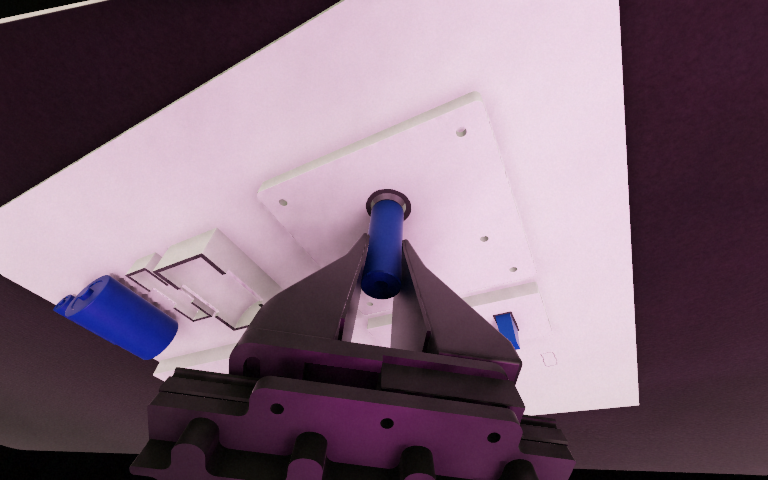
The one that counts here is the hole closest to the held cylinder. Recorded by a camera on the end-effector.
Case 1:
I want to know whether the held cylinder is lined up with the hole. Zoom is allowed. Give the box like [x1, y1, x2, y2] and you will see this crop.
[280, 170, 450, 340]
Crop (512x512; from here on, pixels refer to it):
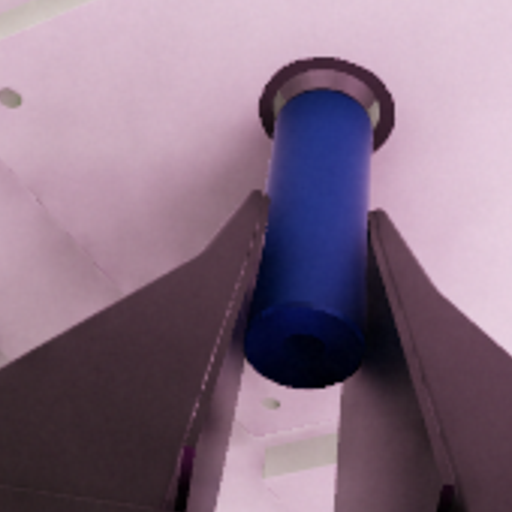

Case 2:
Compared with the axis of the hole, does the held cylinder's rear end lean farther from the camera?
No

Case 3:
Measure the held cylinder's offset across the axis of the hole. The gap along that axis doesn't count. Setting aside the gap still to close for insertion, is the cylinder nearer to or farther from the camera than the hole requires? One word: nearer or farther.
farther

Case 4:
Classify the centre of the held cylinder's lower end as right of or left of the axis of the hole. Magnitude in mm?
Left, 0.1 mm

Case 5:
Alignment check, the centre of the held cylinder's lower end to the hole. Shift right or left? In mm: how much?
Right, 0.1 mm

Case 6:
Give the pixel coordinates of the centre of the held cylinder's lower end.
(323, 127)

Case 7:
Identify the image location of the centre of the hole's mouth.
(325, 112)

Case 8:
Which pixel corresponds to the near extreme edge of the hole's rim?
(330, 69)

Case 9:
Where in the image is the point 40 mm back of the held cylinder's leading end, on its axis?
(308, 300)

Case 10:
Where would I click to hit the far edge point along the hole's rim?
(321, 152)

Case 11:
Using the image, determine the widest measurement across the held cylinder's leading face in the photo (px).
97 px

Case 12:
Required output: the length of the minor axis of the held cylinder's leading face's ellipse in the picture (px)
80 px

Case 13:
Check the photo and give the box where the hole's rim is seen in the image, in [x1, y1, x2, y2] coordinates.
[272, 69, 379, 152]

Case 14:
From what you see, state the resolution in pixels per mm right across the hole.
6.3

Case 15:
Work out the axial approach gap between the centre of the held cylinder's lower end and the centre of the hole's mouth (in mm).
1.7 mm

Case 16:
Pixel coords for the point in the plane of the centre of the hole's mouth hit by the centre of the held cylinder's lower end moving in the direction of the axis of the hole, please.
(324, 121)

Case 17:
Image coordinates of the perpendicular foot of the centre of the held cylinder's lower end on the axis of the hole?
(325, 119)

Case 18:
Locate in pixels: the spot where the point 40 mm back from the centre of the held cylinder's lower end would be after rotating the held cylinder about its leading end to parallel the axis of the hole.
(304, 321)
